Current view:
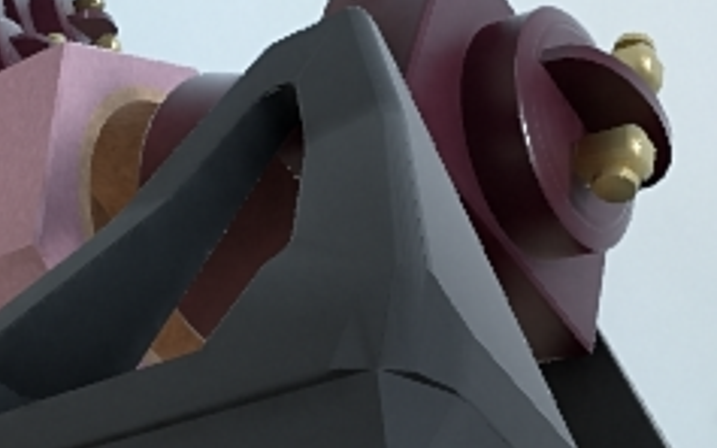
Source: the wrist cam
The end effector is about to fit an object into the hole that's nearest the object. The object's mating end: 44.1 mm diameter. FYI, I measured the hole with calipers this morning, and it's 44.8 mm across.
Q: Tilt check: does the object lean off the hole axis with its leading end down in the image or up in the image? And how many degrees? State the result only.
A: 3° up
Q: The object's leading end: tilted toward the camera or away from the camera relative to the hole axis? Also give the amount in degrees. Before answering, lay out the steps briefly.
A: If it were straight, the object would be seen about 61° from end-on
It's seen about 51° from end-on
Its rear end leans 61 - 51 = 10° toward the camera, so its leading end points away from the camera
Answer: 10° away
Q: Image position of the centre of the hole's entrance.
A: (185, 238)
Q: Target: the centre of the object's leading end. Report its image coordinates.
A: (244, 216)
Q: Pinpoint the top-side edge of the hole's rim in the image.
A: (136, 100)
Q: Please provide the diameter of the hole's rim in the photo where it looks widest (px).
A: 293
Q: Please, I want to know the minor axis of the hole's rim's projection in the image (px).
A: 155
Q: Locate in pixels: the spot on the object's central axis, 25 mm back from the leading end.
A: (381, 179)
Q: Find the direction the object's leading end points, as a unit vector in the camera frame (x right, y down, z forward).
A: [-0.76, 0.20, 0.62]
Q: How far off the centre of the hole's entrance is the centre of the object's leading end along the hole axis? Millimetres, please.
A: 11.0 mm
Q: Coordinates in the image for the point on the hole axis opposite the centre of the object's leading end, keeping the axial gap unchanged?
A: (244, 217)
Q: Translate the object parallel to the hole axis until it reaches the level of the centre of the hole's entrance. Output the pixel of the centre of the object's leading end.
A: (184, 237)
